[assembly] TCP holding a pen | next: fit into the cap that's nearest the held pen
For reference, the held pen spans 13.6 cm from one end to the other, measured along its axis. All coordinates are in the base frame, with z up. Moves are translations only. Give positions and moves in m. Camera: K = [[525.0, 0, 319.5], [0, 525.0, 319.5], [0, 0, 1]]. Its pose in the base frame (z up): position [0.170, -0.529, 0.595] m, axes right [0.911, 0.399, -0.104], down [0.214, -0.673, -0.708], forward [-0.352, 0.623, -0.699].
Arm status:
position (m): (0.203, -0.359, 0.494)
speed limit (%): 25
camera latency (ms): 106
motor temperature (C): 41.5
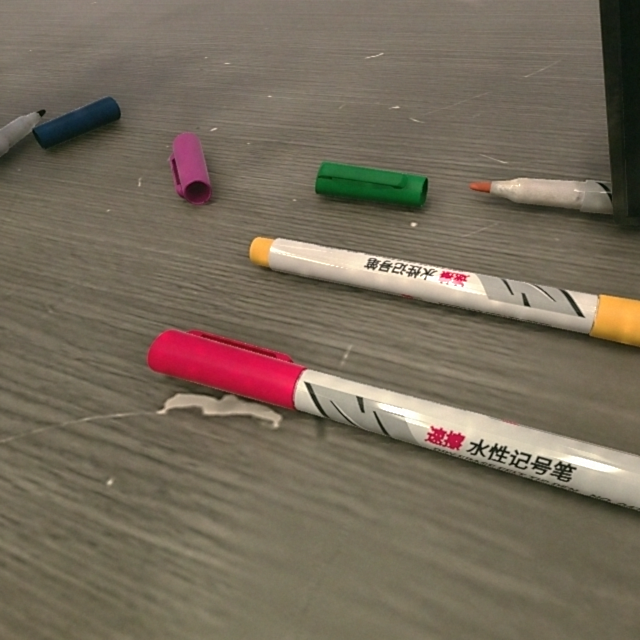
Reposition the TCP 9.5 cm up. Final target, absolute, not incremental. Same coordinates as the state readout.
(0.203, -0.359, 0.589)
